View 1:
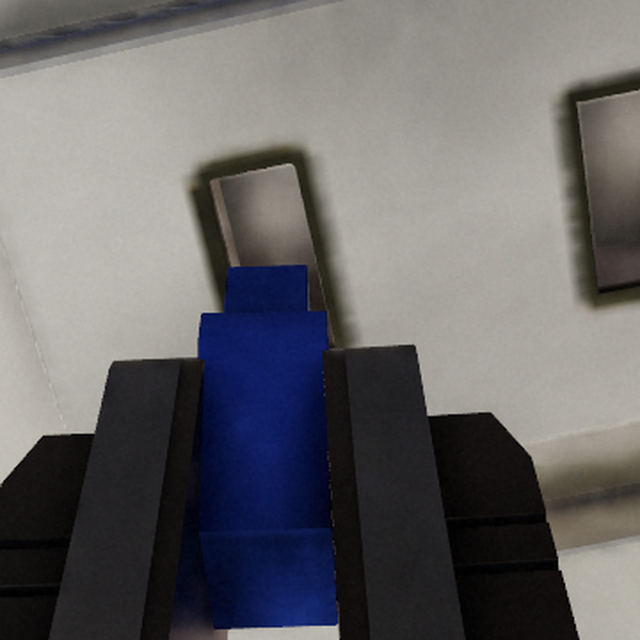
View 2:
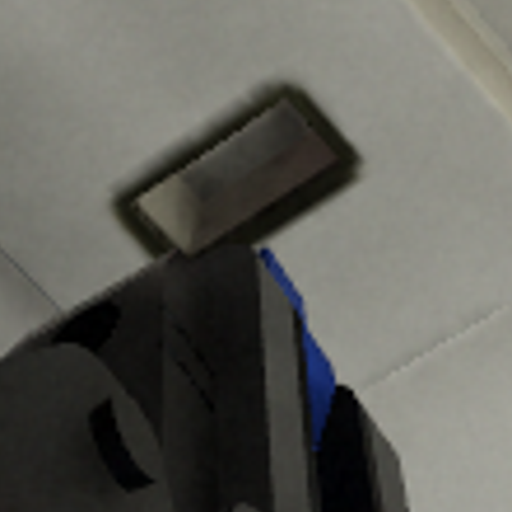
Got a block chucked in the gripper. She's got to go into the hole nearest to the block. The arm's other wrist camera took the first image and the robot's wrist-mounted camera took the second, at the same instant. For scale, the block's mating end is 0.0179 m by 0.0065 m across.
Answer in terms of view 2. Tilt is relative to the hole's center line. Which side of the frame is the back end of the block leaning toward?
Right
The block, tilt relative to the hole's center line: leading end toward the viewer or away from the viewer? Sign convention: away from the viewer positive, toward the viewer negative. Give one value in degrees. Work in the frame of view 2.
+6
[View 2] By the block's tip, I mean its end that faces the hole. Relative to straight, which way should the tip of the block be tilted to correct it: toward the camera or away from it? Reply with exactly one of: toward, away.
toward
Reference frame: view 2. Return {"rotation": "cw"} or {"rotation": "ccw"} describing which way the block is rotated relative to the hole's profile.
{"rotation": "cw"}
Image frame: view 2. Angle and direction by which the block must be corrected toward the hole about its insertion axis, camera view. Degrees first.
8° counterclockwise
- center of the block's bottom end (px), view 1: [275, 355]
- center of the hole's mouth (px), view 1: [274, 268]
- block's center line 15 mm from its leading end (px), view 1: [272, 472]
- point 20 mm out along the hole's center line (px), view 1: [278, 354]
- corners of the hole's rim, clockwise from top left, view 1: [209, 182], [297, 164], [335, 347], [253, 363]
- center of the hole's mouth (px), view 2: [233, 185]
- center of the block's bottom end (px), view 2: [198, 322]
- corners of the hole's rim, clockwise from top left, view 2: [128, 203], [283, 100], [341, 166], [185, 266]
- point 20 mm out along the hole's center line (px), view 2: [199, 317]
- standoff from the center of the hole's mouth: 20.4 mm
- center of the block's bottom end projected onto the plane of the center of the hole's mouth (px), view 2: [233, 187]
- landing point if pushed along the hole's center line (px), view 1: [272, 267]
